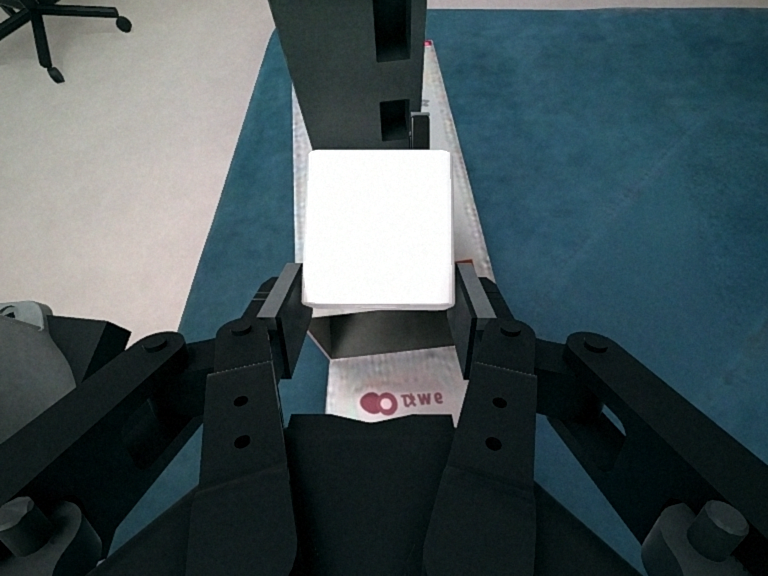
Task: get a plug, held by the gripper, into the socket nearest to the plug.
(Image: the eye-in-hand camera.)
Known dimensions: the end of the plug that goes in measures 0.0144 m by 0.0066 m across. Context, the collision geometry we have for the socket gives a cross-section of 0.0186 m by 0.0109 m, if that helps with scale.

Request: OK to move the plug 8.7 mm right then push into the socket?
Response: Not yet. That move goes the wrong way. Swing the plug's tail end 9° right and 16° towards the camera, pivoting on its leading end. Shift the plug 8.7 mm left. Then slide it straight in.

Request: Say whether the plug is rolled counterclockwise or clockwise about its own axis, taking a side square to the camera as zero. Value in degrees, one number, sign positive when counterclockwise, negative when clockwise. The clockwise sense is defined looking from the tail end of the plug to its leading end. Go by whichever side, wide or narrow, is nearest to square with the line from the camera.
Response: -4

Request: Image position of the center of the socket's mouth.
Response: [394, 121]

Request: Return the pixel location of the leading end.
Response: [418, 122]

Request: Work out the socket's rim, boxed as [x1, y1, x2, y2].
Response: [379, 98, 409, 141]

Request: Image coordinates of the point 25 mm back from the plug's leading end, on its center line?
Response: [419, 187]

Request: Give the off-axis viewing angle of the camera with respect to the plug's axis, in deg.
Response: 59

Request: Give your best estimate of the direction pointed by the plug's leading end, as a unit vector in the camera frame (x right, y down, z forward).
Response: [0.01, -0.99, 0.12]

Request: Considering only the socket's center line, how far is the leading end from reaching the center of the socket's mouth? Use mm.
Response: 3.3 mm

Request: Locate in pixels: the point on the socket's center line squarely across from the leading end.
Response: [395, 127]

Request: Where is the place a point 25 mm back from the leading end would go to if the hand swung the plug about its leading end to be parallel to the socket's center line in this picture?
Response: [428, 175]

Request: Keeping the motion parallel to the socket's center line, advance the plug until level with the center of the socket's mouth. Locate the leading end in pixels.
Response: [417, 116]
